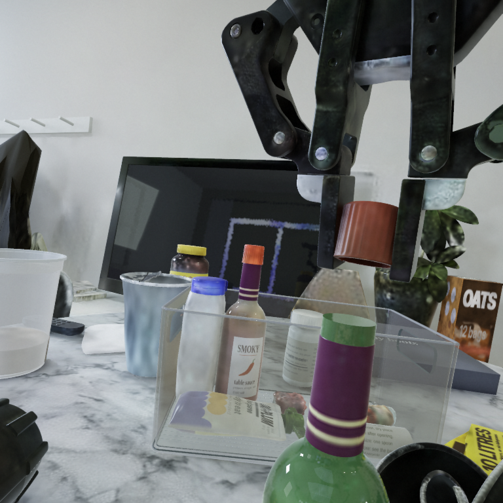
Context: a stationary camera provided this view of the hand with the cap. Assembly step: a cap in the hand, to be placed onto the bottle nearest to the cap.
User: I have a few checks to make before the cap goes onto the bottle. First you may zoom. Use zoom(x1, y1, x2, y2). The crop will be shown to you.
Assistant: zoom(270, 150, 490, 370)
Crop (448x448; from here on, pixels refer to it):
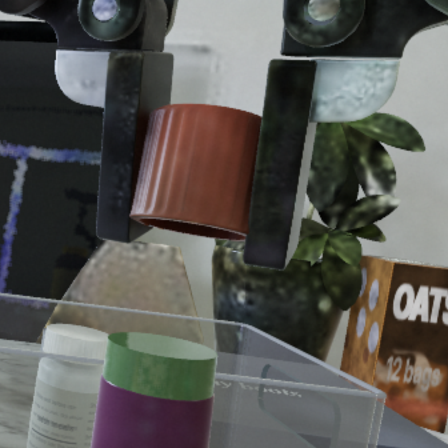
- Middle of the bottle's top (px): x=161, y=344
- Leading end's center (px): x=191, y=229
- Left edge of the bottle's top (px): x=107, y=335
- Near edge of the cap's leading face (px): x=193, y=222
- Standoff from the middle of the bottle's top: 22.6 mm
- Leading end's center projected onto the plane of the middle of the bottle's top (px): x=176, y=345
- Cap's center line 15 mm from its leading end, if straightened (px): x=201, y=151
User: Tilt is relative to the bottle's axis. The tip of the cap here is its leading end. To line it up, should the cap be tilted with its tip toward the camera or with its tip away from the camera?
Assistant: Tilt it 8° with its tip away from the camera.
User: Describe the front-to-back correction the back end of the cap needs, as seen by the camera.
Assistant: Leaning toward the camera
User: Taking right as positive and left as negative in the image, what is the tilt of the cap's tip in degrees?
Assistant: -3°
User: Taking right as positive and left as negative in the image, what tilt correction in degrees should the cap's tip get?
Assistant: 3°
